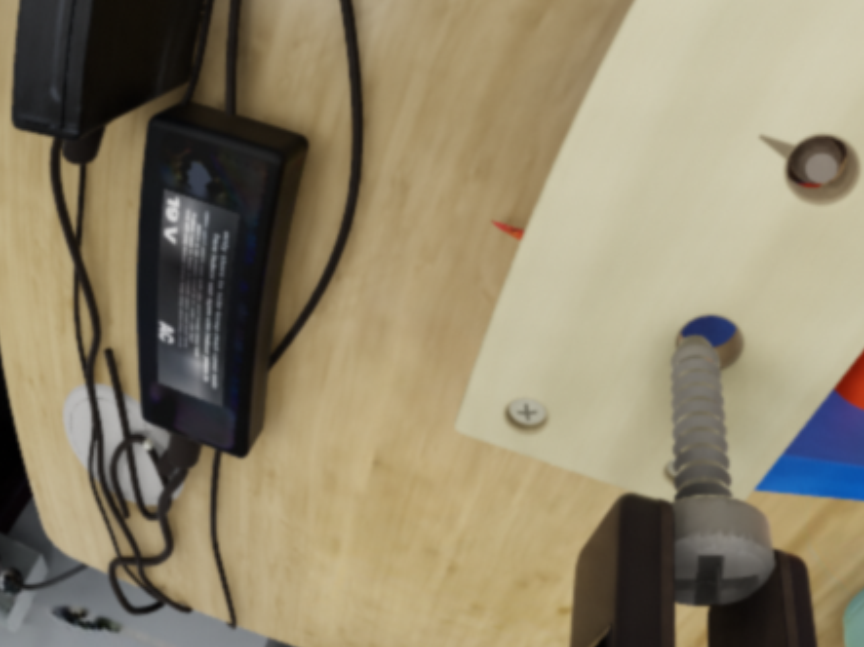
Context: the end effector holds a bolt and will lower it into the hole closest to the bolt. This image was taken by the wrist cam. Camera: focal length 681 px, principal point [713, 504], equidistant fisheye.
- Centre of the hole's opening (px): [709, 344]
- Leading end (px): [694, 346]
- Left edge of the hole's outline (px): [678, 346]
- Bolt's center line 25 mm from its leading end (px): [700, 447]
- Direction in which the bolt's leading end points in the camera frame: [-0.06, -0.82, 0.57]
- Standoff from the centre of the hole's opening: 2.8 mm
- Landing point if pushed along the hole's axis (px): [693, 338]
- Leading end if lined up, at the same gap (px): [710, 352]
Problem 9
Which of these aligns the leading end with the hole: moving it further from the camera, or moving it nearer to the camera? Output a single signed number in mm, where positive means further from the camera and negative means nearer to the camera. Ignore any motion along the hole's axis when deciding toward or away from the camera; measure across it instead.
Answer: 1.6
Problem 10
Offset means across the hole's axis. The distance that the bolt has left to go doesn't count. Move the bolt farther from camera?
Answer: Yes
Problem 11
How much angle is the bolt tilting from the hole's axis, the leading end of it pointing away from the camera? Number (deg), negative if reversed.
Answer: -10
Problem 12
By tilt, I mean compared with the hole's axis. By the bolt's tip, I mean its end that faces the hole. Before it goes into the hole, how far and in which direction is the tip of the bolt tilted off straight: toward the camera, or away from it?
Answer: 10° toward the camera
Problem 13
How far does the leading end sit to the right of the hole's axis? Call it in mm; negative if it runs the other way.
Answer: -3.0
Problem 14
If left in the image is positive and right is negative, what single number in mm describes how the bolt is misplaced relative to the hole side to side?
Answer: +3.0 mm
